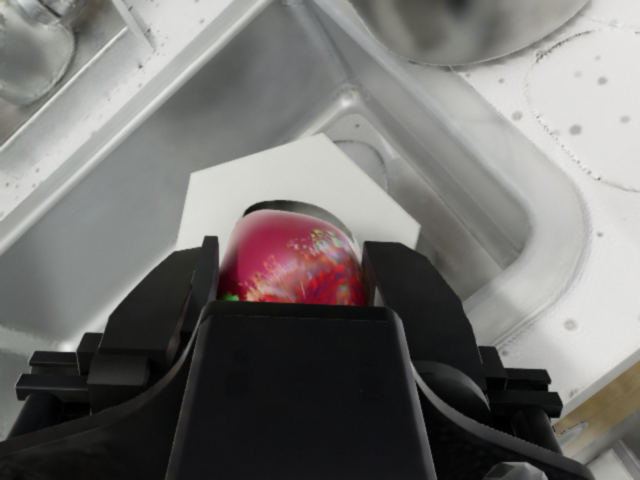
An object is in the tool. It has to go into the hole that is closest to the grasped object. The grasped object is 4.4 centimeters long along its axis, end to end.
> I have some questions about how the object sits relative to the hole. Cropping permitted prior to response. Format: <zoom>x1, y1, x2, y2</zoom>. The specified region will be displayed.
<zoom>130, 110, 430, 410</zoom>
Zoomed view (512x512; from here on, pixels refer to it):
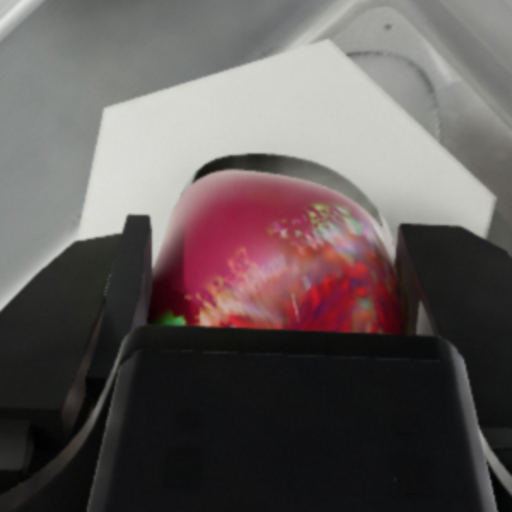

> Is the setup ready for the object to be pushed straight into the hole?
Yes. It's lined up and straight, so slide it straight in.

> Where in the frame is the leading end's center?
(274, 288)

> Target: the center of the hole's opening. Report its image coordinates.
(277, 265)

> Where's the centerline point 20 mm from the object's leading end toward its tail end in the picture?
(274, 311)

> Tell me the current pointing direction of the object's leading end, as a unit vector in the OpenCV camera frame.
[-0.04, -0.11, 0.99]

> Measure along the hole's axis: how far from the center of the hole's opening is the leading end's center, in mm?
Hard to tell from nearly end-on: probably 13 to 35 mm. A side view would settle it.

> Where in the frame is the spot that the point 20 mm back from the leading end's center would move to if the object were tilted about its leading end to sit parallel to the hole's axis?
(272, 315)

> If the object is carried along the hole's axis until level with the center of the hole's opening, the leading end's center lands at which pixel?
(276, 264)
